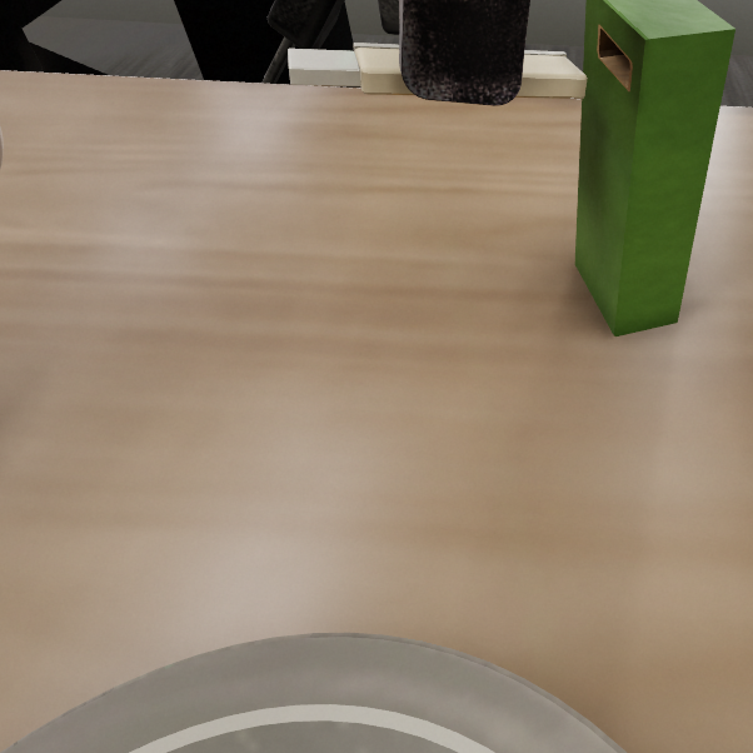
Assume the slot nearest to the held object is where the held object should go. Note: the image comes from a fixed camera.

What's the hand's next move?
Swing the held object's tail end 7.9° down in the image and 2.9° away from the camera, pivoting on its leading end. Turn it 5.7° clockwise, as seen from its tail end. Shift the held object 2.4 mm up in the image and 5.5 mm toward the camera. Then push it straight in.
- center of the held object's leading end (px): [575, 74]
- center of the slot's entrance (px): [613, 57]
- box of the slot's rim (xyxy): [598, 28, 630, 87]
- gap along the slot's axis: 6.8 mm
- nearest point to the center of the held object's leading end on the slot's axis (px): [582, 61]
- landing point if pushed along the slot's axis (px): [605, 70]
